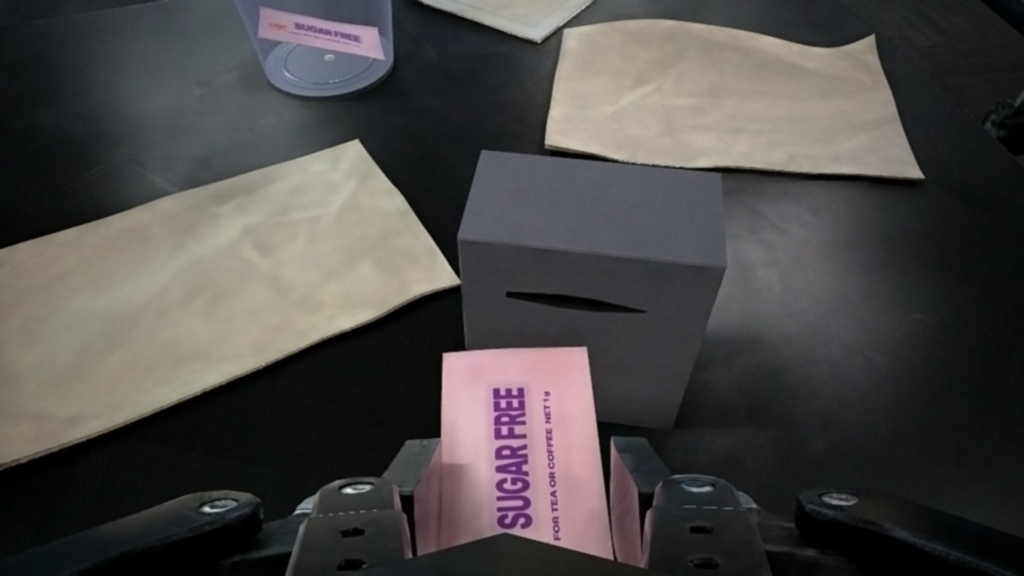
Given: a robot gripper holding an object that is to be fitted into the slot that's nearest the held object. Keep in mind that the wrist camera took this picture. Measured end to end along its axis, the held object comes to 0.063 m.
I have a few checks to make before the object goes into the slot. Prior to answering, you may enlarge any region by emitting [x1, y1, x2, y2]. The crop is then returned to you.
[290, 156, 710, 576]
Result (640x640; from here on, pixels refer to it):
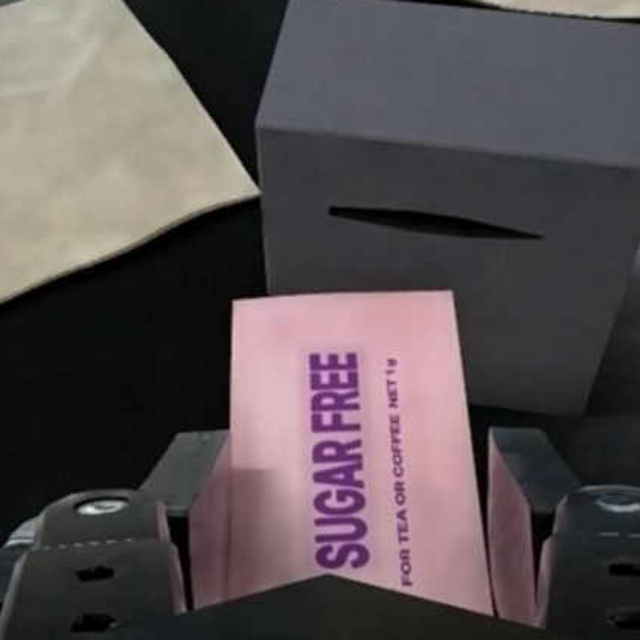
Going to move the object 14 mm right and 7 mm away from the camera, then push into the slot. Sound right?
Not yet. Tilt the object's rear end 11° left, pivoting on its leading end. Then make that move, and slide it straight in.
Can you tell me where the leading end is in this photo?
(342, 293)
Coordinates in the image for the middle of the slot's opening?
(434, 224)
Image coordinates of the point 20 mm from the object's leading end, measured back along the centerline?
(348, 405)
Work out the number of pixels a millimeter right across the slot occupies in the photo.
5.7
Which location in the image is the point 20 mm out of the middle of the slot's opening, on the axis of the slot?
(424, 316)
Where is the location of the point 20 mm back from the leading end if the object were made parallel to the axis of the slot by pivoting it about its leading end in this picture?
(323, 402)
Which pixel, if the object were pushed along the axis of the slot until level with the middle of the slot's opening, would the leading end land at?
(361, 188)
